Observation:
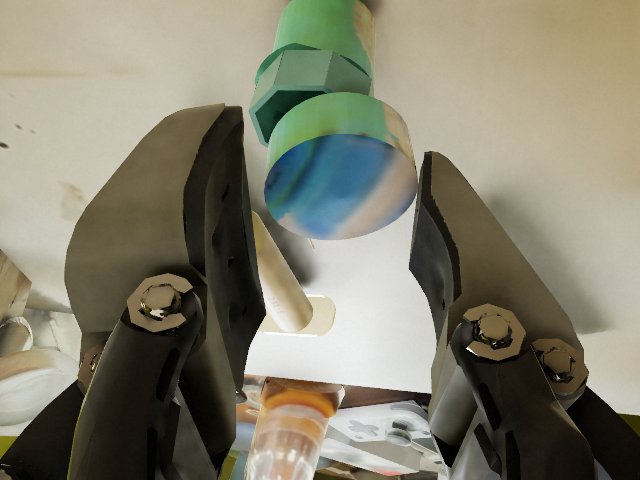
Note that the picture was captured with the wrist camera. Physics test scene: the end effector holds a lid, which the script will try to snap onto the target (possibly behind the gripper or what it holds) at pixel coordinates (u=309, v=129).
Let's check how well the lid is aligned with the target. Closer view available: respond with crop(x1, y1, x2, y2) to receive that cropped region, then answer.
crop(240, 0, 560, 320)
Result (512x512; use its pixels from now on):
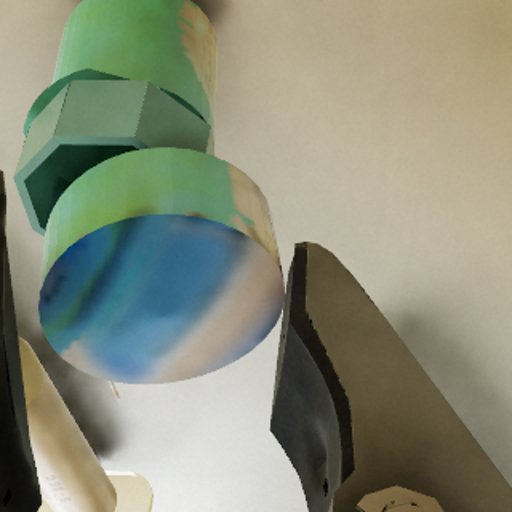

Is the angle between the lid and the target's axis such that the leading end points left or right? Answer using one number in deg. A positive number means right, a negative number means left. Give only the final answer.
-6

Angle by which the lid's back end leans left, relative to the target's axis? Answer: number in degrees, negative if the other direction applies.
-6

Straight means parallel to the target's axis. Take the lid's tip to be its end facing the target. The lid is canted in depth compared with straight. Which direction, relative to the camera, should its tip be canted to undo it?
Toward the camera

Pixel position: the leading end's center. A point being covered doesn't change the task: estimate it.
(157, 242)

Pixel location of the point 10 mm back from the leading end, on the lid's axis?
(155, 293)

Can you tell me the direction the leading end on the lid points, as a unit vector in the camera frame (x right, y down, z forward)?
[0.04, -0.76, 0.64]

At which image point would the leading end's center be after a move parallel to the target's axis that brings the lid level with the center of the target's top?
(162, 216)

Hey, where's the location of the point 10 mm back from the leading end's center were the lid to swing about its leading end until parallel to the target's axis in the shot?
(144, 301)
